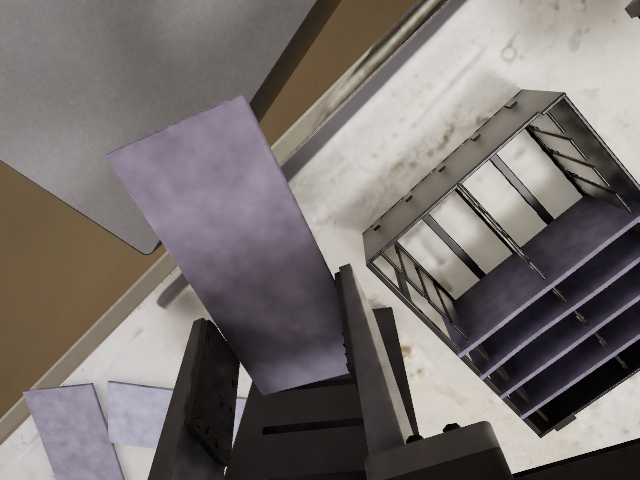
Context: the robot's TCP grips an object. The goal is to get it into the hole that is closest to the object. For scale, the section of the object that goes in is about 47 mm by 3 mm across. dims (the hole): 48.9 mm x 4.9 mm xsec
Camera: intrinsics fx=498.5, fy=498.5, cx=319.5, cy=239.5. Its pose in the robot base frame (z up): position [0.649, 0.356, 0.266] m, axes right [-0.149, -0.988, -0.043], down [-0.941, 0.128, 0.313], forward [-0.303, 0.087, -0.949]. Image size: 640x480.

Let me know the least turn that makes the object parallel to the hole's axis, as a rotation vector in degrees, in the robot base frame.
[0, 10, -14]
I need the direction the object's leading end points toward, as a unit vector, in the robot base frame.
[-0.95, -0.25, -0.17]
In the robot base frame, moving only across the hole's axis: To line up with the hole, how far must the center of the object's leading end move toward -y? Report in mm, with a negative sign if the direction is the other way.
-1.9
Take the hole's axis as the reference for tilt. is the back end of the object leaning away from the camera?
no
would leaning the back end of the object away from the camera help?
yes
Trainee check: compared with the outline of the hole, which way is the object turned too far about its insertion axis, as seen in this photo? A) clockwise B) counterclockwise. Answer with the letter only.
A
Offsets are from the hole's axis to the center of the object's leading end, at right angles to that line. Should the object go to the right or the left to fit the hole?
It should go to the left.
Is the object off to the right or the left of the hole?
It's off to the right.
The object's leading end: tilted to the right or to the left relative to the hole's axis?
Right
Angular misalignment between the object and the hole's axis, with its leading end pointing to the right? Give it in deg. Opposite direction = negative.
16
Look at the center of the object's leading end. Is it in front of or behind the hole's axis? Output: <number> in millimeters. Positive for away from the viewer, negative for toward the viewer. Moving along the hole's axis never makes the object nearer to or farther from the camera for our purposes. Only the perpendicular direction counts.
-3.3
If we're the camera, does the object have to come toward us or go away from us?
away from us
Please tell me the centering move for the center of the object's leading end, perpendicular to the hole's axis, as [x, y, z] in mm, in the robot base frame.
[0.0, 1.9, -3.1]
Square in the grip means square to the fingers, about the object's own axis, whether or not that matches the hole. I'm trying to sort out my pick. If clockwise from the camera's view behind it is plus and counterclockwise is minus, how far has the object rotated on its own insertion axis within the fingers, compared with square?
6°
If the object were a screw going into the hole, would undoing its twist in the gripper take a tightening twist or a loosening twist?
It would take a loosening twist of 6 degrees.
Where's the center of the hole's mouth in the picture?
[321, 425]
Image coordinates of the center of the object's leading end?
[317, 379]
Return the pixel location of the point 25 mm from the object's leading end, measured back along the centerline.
[290, 332]
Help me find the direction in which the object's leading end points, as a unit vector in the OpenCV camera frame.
[0.39, 0.81, 0.43]
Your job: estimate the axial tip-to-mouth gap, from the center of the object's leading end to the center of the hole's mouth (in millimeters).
23.1
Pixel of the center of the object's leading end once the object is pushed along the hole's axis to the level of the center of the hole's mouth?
[326, 429]
